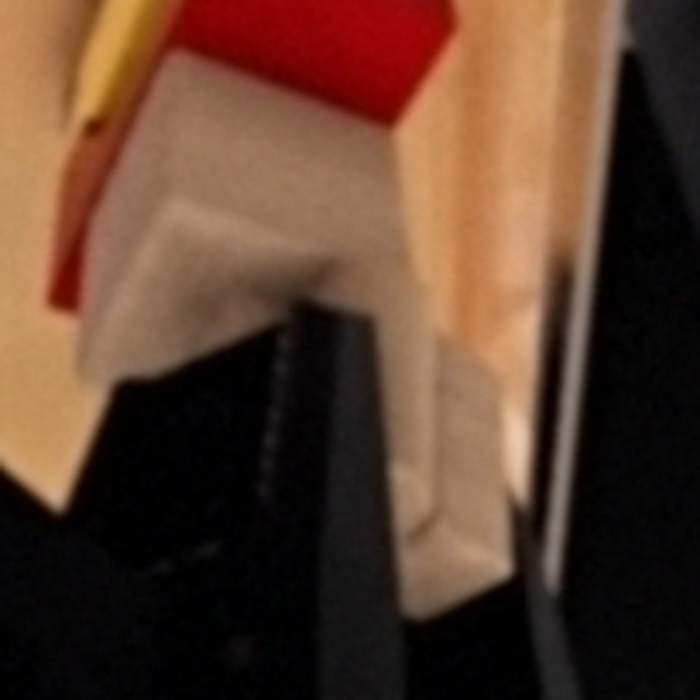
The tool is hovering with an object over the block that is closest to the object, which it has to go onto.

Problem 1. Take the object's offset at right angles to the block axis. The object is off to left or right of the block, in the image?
Right
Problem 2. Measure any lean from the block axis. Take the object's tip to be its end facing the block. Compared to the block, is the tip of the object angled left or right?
Right.
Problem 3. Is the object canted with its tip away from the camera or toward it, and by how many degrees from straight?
Tip toward the camera, 2°
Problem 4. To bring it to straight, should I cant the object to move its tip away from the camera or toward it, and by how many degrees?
Tip away from the camera, 2°
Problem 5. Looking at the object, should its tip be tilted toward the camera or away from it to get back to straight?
away
